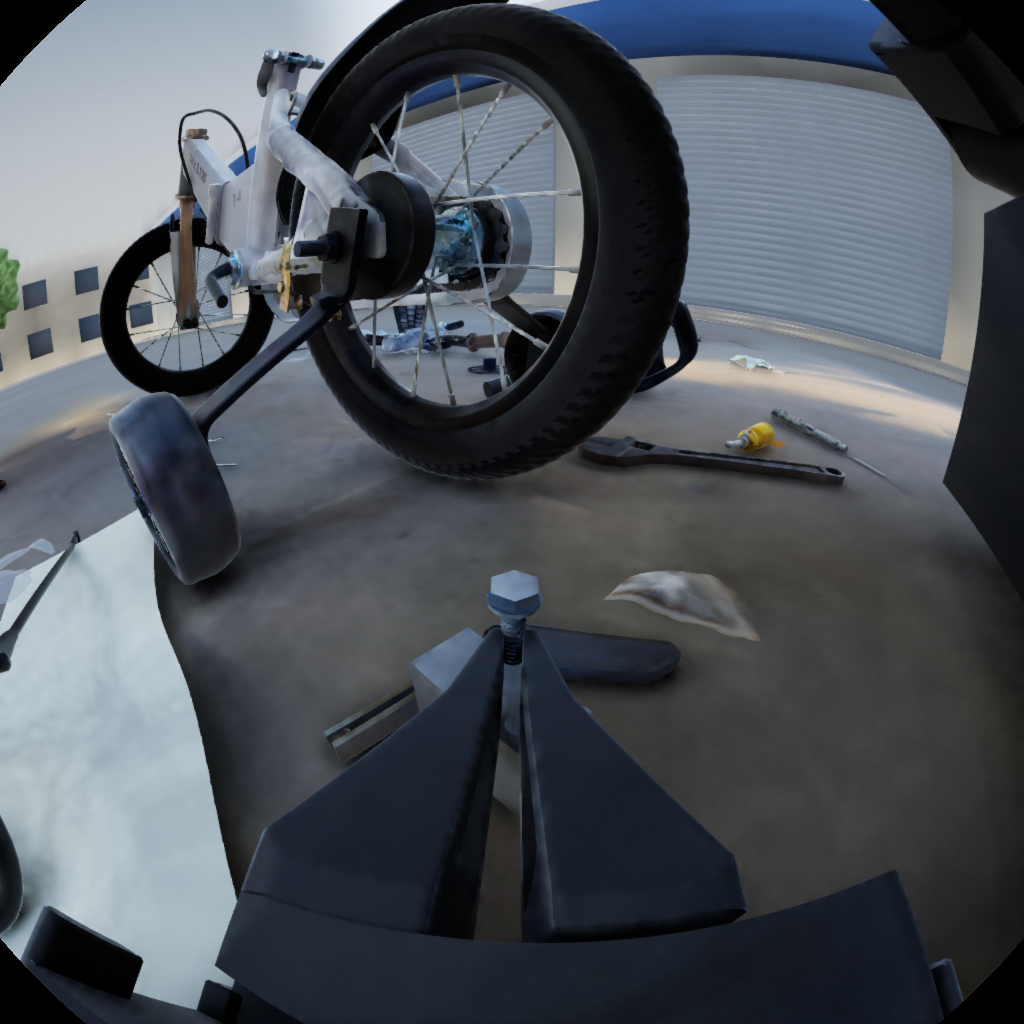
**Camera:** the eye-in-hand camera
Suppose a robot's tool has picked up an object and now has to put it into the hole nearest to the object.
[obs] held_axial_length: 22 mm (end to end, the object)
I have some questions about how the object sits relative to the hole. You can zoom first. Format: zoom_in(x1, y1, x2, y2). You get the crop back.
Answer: zoom_in(400, 530, 640, 770)
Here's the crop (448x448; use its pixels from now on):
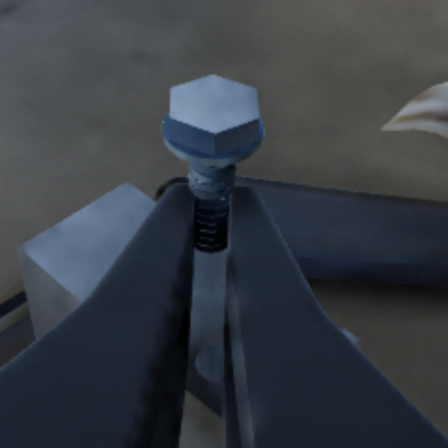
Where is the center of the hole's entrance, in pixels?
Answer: (220, 363)
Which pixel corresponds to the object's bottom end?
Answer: (210, 237)
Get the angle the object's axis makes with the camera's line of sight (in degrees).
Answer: 45°
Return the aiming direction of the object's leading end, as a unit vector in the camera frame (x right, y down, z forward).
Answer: [-0.02, 0.89, 0.45]
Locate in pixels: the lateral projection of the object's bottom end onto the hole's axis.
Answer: (222, 284)
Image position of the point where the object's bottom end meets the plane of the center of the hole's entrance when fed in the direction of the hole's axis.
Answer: (209, 317)
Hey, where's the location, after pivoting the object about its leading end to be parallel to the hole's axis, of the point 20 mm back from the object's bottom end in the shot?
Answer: (211, 115)
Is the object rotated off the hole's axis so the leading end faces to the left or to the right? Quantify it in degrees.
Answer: Left, 1°
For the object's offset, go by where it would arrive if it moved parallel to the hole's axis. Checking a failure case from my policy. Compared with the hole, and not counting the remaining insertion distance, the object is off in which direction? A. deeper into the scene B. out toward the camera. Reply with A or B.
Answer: A
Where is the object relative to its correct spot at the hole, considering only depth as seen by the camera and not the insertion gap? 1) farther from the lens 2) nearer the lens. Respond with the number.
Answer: 1
